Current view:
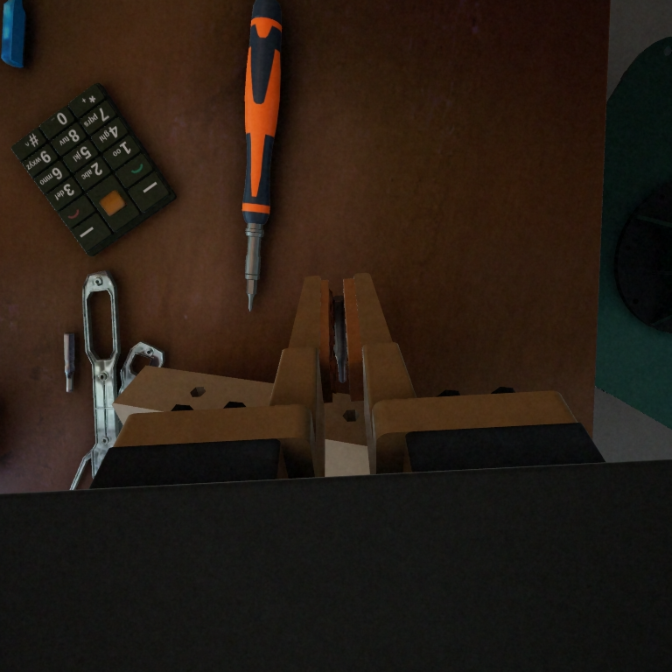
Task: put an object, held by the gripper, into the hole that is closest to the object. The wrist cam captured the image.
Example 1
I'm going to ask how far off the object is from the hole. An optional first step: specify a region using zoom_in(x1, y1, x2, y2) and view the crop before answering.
zoom_in(260, 270, 420, 430)
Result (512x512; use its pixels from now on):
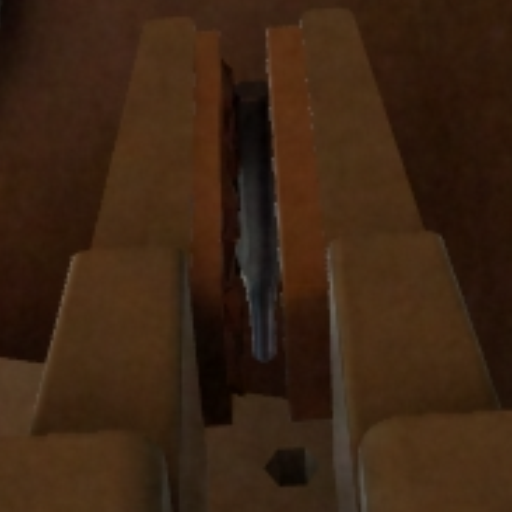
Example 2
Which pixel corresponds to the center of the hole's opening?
[292, 466]
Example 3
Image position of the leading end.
[264, 357]
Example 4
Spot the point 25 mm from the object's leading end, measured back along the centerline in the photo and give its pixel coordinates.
[253, 120]
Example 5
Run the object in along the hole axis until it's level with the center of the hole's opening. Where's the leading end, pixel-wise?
[272, 464]
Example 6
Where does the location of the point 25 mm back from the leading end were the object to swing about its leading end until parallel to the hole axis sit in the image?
[249, 142]
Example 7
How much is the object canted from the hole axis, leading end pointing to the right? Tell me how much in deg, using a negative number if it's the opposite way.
-1
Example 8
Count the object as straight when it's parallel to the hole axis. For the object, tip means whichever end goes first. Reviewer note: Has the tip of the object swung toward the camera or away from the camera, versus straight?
The tip has swung 8° toward the camera.
